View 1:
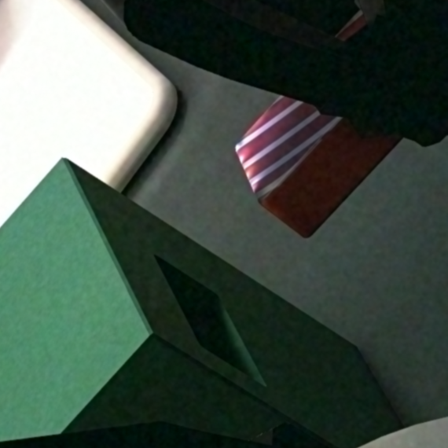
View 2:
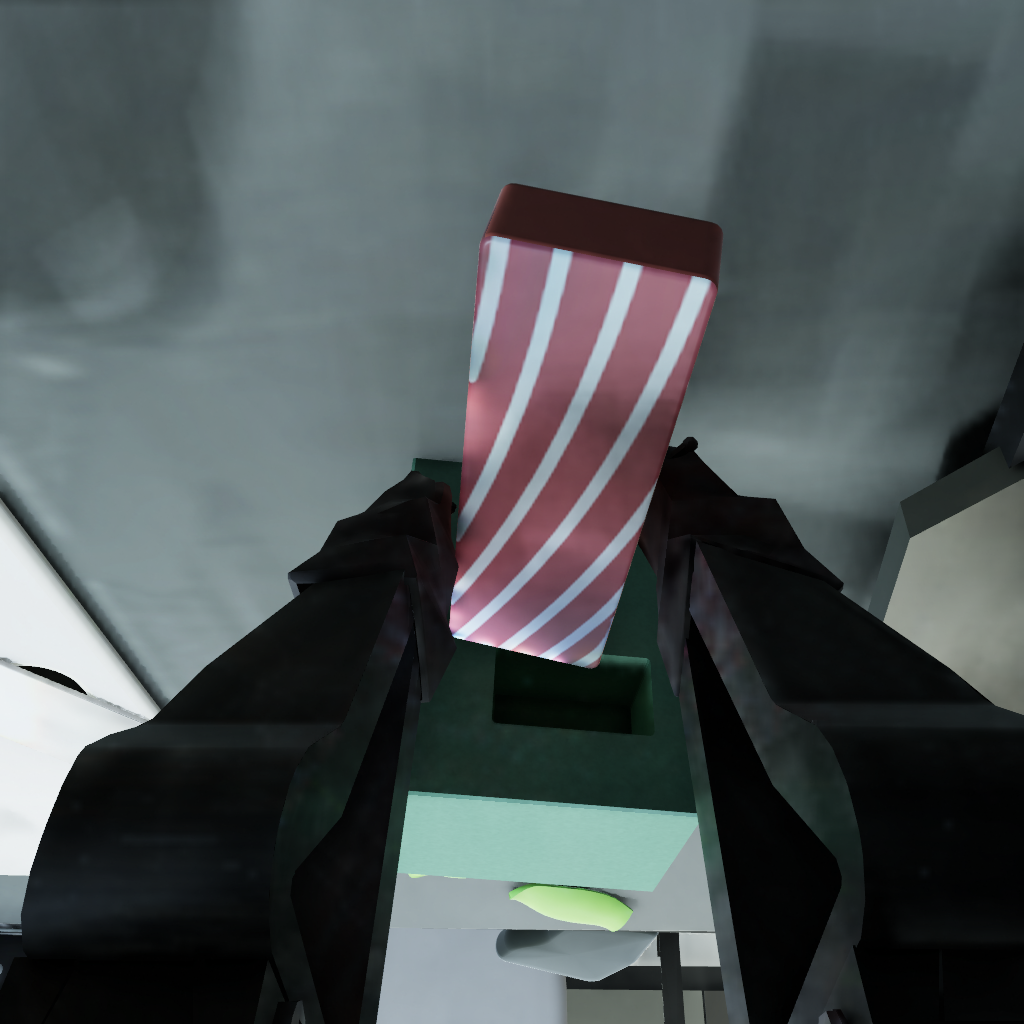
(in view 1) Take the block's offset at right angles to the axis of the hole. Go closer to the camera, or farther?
Closer.

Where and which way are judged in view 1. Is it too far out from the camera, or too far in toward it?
Too far out from the camera, 8.4 mm.

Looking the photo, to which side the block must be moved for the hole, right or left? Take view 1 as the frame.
Right

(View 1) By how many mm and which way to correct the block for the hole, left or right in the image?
7.0 mm right

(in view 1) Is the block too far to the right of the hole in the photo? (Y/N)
N
